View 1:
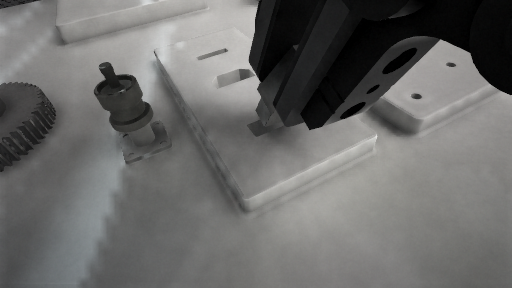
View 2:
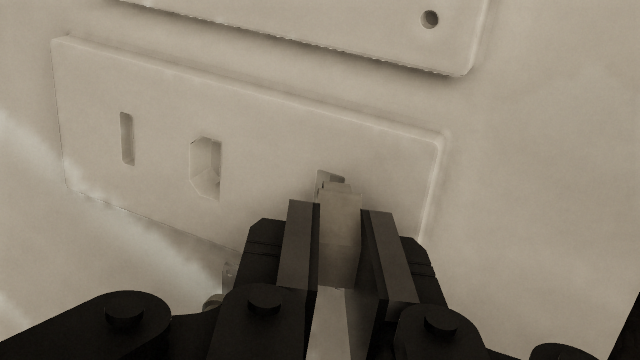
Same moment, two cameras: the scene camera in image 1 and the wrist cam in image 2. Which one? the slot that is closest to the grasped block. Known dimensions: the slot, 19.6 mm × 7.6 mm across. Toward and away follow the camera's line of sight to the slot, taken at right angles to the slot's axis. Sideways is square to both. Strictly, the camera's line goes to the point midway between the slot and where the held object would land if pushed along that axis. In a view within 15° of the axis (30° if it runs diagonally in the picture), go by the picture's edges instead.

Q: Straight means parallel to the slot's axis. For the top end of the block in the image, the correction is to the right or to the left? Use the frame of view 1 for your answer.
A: left
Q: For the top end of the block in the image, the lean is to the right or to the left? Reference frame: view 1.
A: right
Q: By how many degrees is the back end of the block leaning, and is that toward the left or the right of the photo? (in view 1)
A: 20°, toward the right.
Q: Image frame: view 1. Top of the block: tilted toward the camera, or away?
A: Toward
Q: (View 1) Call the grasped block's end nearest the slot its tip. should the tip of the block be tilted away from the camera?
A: no
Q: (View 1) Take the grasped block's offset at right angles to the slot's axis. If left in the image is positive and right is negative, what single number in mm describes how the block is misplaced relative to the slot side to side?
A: -3.0 mm
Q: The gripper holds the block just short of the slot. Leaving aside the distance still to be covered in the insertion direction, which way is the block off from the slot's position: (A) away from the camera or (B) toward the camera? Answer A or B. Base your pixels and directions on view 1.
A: B
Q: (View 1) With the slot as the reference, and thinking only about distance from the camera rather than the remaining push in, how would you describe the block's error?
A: Closer to the camera than the target
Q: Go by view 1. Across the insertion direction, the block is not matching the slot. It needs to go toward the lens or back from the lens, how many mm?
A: Back from the lens, 2.6 mm.
